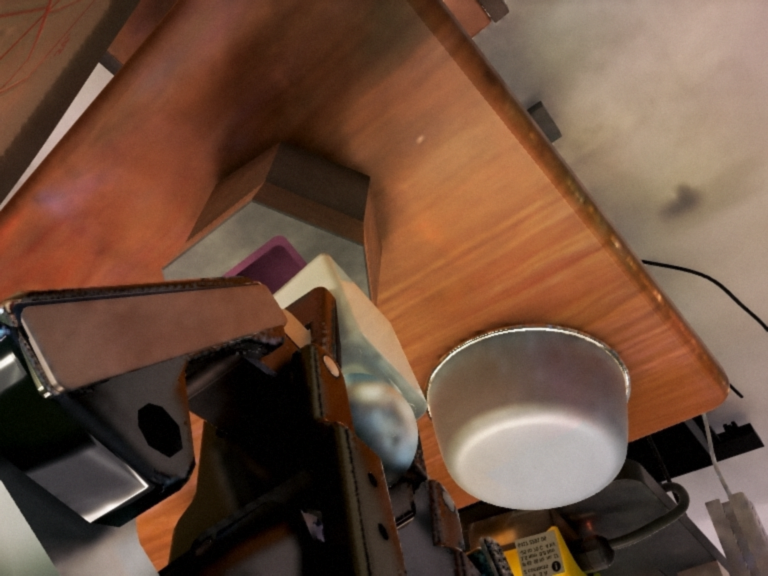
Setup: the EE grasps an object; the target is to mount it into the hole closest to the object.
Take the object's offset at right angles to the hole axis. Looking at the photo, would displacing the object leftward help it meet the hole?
Yes

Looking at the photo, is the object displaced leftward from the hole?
No

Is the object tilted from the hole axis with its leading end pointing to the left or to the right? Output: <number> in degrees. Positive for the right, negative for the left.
-9

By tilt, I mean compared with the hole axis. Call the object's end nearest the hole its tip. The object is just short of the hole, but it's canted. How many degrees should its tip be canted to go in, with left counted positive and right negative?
-9°

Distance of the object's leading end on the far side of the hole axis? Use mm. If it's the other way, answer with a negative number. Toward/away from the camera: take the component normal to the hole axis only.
-10.9

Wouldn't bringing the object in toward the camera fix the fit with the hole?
No

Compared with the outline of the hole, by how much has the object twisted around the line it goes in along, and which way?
Anticlockwise, 2°.

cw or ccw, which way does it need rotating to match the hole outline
cw

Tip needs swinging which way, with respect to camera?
Toward the camera.

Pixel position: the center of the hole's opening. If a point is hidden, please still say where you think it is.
[273, 311]

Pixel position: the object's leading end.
[318, 324]

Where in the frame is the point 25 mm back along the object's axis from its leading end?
[329, 355]

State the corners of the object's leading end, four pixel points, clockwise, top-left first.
[239, 323], [324, 248], [393, 325], [313, 394]

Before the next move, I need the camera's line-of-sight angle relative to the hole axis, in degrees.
24 degrees

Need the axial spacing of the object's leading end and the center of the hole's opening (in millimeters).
26.0 mm

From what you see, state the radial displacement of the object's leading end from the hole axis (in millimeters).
19.2 mm
